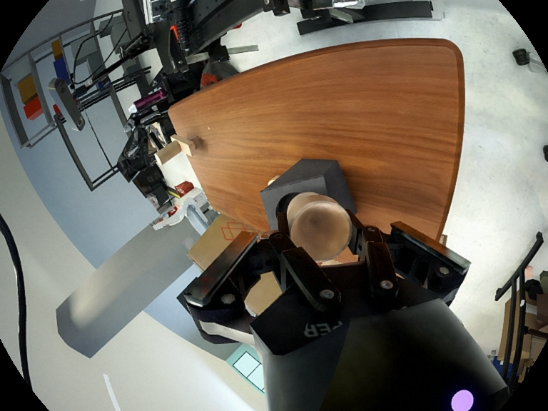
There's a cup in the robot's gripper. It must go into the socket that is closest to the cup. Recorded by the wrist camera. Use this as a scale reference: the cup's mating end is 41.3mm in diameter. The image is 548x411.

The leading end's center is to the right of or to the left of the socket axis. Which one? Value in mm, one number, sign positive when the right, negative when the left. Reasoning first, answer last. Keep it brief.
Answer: Leading end at (308, 212), socket at (296, 213)
Gap along the axis ≈ 17.9 mm
Pushed straight in, it lands at (308, 208)
Its miss has a component of 11.9 px to the right
Scale that way ≈ 0.96 px/mm
Offset = 11.9 / 0.96 = 12.4 mm
Answer: 12.4
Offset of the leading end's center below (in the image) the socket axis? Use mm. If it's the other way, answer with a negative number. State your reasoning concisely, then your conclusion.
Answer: Leading end at (308, 212), socket at (296, 213)
Gap along the axis ≈ 17.9 mm
Pushed straight in, it lands at (308, 208)
Its miss has a component of 5.3 px toward the top of the picture
Scale that way ≈ 0.93 px/mm
Offset = 5.3 / 0.93 = 5.7 mm
Answer: -5.7
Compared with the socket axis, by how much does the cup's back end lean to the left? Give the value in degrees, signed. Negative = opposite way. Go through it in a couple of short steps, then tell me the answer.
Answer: Leading end at (308, 212)
50 mm back along its center line: (318, 229)
If it were straight, that would be at (306, 230)
The difference has a component of 12.2 px to the right
At about 1.38 px/mm, that's 12.2 / 1.38 = 8.8 mm
Its back end leans asin(8.8 / 50) = 10° that way, so its leading end points to the left
Answer: -10
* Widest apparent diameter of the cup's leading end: 43 px
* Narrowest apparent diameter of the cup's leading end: 41 px
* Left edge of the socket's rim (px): (275, 212)
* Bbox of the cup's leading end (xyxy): [286, 191, 329, 233]
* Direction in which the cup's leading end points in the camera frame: [0.01, -0.21, 0.98]
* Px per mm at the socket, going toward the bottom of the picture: 0.9
